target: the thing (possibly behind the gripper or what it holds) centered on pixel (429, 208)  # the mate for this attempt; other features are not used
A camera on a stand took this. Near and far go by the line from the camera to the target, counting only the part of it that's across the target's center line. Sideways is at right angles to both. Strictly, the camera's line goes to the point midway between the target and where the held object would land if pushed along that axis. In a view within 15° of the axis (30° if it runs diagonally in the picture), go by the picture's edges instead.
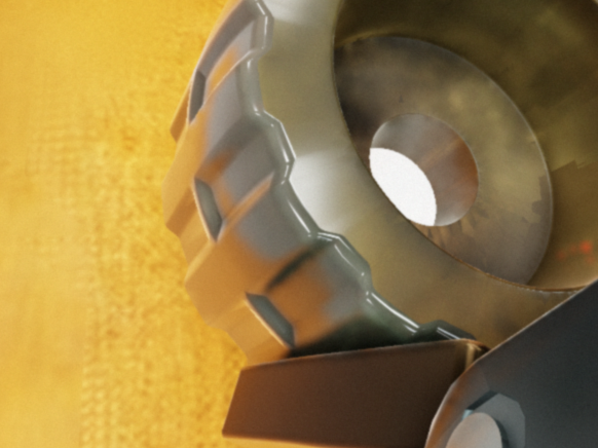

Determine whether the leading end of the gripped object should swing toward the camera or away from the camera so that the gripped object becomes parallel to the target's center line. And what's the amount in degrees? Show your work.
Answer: If it were straight, the gripped object would be seen about 33° from end-on
It's seen about 33° from end-on
Its tail end leans 33 - 33 = 0°
Answer: 0°
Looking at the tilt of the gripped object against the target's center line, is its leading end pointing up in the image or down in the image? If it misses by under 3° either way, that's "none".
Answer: none
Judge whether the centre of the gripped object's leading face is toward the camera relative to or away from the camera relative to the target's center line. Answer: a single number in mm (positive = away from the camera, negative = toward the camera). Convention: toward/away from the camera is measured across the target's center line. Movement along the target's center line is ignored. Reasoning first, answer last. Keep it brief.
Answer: Leading end at [384, 201], target at [429, 208]
Gap along the axis ≈ 3.3 mm
Pushed straight on, it lands at [375, 209]
Its miss has a component of 42.7 px toward the camera
Scale that way ≈ 5.77 px/mm
Offset = 42.7 / 5.77 = 7.4 mm
Answer: -7.4
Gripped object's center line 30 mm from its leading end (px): [508, 101]
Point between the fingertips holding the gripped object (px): [370, 174]
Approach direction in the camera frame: [-0.35, 0.40, 0.85]
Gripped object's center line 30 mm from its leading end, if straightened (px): [500, 96]
